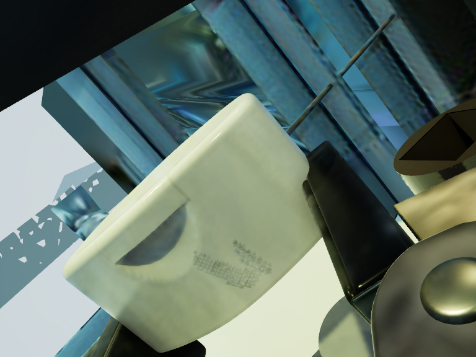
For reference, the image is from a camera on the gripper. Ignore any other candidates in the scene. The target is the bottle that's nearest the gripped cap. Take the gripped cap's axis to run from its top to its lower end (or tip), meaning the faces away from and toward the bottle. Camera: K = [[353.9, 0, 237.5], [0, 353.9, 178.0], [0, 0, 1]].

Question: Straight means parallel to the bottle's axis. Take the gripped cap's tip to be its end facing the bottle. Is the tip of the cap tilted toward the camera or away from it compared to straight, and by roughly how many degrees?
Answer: Away from the camera, 3.5°
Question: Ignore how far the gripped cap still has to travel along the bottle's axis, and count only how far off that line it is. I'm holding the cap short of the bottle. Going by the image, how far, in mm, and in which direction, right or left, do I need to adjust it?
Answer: 8.6 mm, right
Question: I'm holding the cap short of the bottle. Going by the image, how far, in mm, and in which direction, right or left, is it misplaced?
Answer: 8.6 mm, left
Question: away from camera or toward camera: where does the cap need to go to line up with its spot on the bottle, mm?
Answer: toward camera, 7.9 mm
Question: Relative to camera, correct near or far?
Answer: Near
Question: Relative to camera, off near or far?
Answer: Far
